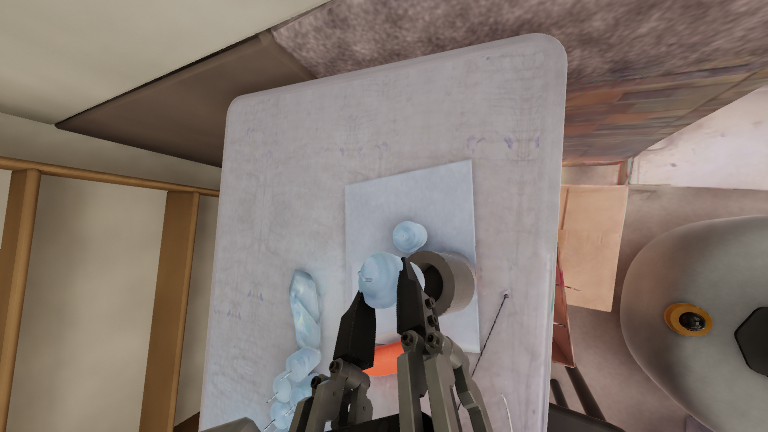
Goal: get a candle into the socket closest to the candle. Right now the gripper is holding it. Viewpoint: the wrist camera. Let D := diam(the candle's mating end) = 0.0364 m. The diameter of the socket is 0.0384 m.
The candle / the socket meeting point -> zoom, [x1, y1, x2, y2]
[300, 200, 480, 380]
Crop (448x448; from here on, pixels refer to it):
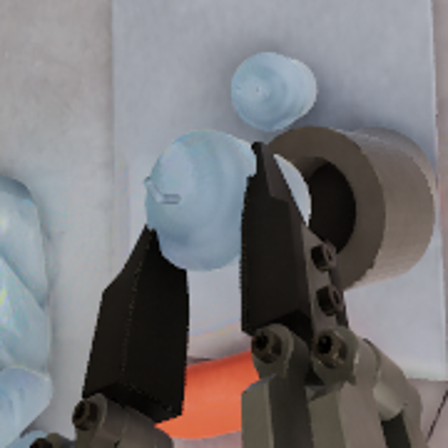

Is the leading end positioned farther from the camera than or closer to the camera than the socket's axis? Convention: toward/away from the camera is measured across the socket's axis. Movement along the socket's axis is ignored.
closer

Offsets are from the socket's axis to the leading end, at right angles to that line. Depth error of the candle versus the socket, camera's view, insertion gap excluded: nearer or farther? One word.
nearer

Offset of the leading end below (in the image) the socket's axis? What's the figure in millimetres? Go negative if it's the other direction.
-1.0

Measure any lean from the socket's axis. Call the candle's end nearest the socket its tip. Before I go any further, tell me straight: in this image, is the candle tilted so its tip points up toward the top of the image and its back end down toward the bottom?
No

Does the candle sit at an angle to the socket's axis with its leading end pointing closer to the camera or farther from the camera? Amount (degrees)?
farther, 7°

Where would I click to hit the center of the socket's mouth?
(308, 207)

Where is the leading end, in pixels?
(265, 205)

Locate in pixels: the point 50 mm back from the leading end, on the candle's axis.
(176, 195)

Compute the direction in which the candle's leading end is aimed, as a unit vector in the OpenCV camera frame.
[0.54, 0.29, 0.79]

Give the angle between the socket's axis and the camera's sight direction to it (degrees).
30°

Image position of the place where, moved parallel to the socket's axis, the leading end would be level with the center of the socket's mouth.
(314, 204)
